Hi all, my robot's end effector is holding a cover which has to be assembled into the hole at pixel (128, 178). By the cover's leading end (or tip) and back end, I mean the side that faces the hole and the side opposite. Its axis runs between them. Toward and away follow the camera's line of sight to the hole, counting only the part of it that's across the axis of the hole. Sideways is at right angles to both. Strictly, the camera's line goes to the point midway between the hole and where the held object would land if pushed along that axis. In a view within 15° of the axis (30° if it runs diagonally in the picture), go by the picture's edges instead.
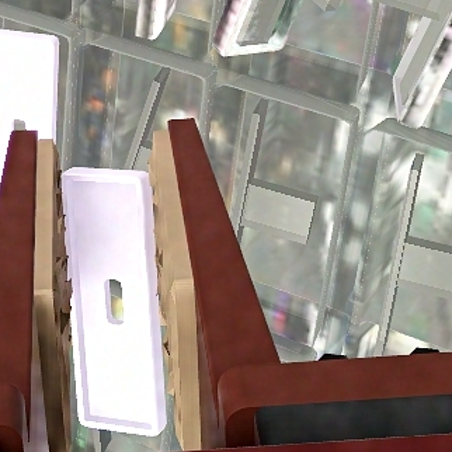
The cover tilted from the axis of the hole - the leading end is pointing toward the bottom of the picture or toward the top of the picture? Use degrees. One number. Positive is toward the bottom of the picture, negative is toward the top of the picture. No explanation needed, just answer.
4
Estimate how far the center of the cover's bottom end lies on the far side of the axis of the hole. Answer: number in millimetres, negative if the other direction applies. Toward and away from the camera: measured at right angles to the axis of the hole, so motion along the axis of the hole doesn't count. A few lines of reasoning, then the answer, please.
Leading end at x=119, y=298, hole at x=128, y=178
Gap along the axis ≈ 32.9 mm
Pushed straight in, it lands at x=222, y=194
Its miss has a component of 57.4 px nearer to the camera
Scale that way ≈ 5.17 px/mm
Offset = 57.4 / 5.17 = 11.1 mm
So: -11.1
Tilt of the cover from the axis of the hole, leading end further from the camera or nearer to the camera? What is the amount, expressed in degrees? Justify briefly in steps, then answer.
If it were straight, the cover would be seen about 42° from end-on
It's seen about 32° from end-on
Its back end leans 42 - 32 = 10° nearer to the camera, so its leading end points further from the camera
So: further, 10 degrees
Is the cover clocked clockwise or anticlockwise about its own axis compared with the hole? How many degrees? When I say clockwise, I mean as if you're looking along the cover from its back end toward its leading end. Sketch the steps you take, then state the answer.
Across its leading end, its midline runs from x=110, y=168 to x=127, y=422
Matched to the hole, that would run from x=141, y=173 to x=98, y=414
So it's rolled about 14° anticlockwise
So: anticlockwise, 14 degrees
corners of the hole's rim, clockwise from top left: x=78, y=41, x=203, y=79, x=176, y=309, x=62, y=265
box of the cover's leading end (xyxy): [69, 165, 168, 428]
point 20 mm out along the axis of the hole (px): x=64, y=235
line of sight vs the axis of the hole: 39 degrees
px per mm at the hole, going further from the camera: 5.0
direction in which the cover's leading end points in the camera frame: [0.44, -0.24, 0.86]
